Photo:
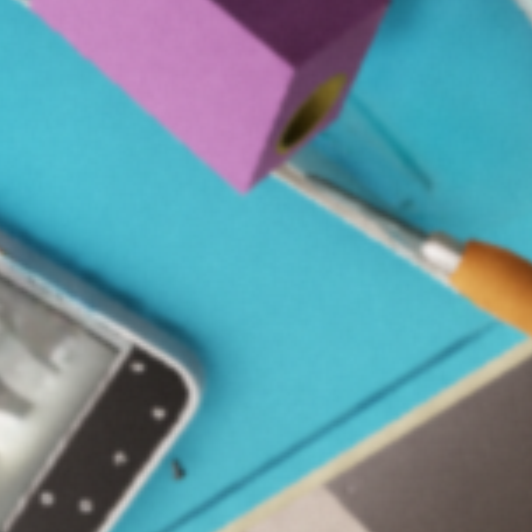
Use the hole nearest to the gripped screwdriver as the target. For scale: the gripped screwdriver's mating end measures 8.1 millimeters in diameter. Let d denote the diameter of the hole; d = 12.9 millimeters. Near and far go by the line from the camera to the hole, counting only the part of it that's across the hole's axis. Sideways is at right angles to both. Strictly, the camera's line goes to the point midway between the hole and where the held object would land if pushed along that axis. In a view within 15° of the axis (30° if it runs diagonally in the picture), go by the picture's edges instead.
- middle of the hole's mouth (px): (311, 113)
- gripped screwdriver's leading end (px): (303, 175)
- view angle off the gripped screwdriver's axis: 90 degrees
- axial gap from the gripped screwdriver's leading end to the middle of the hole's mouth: 0.69 cm
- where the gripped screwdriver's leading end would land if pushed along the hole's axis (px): (268, 144)

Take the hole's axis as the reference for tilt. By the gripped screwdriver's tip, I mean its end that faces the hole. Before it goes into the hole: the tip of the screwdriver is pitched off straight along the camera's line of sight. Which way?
Toward the lens

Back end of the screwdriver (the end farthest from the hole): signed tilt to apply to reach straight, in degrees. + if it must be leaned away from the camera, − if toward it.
-13°

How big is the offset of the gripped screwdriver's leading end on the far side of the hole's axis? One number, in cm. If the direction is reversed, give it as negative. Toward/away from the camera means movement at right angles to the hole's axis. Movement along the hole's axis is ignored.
-0.72

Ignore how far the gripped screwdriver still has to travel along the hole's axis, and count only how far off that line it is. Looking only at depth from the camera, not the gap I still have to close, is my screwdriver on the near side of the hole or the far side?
It's on the near side.

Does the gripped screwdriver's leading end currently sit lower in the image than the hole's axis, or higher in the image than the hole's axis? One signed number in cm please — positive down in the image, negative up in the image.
0.74

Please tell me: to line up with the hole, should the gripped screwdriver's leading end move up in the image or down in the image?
up
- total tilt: 17 degrees
